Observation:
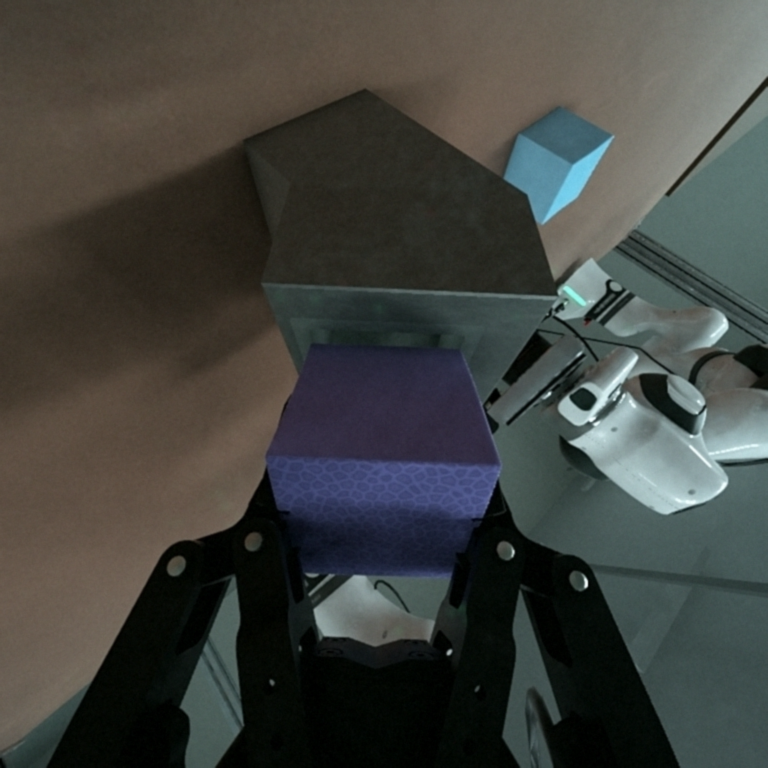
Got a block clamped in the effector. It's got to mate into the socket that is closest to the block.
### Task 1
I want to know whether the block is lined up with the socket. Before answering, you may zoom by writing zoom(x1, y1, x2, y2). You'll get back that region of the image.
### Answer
zoom(210, 230, 580, 600)
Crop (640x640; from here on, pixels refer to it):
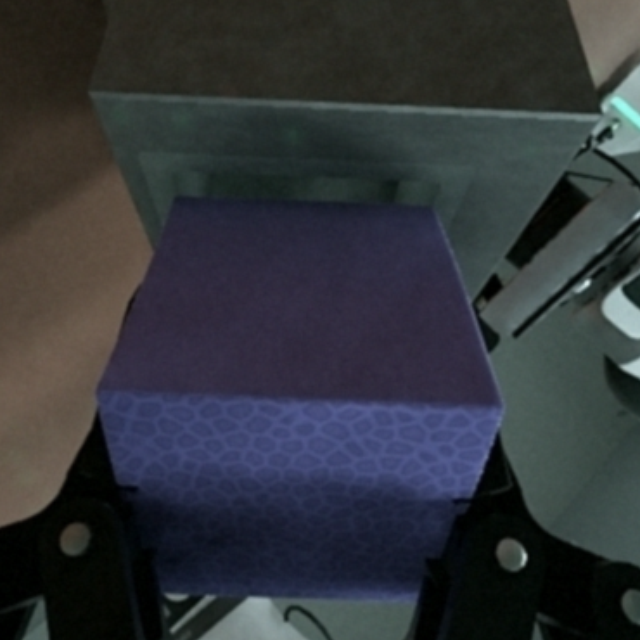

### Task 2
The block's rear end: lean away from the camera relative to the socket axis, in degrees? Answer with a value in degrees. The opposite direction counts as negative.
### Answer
-26.4

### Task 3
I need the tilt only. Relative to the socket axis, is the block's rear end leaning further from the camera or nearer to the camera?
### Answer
nearer

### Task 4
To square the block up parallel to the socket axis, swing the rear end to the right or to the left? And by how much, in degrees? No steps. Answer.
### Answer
0.6° left
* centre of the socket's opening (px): (302, 247)
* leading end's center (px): (299, 302)
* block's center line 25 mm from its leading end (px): (298, 371)
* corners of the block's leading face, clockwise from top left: (173, 193), (434, 203), (398, 387), (193, 379)
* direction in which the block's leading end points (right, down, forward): [0.01, -0.57, 0.82]
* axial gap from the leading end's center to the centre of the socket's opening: 16.9 mm
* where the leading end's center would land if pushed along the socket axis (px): (301, 246)
